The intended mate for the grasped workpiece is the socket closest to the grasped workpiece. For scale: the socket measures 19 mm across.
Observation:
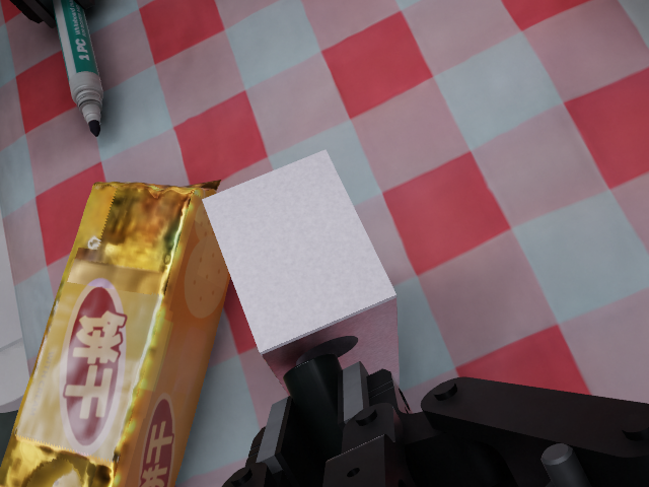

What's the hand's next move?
Swing the grasped workpiece's rear end 5° closer to the camera, pivoting on its leading end. Move the grasped workpiece 6 mm right and 3 mm farther from the camera. Then guide it straight in.

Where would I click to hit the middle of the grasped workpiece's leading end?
[309, 365]

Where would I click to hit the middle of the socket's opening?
[327, 352]

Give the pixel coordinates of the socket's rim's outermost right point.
[358, 339]

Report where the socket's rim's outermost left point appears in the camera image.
[296, 365]

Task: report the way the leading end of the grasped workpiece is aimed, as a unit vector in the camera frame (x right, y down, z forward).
[-0.40, -0.85, 0.35]

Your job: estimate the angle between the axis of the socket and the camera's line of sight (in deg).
73

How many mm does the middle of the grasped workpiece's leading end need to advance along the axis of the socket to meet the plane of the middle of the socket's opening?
3 mm

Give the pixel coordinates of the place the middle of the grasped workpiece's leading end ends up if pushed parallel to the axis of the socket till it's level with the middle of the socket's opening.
[305, 357]
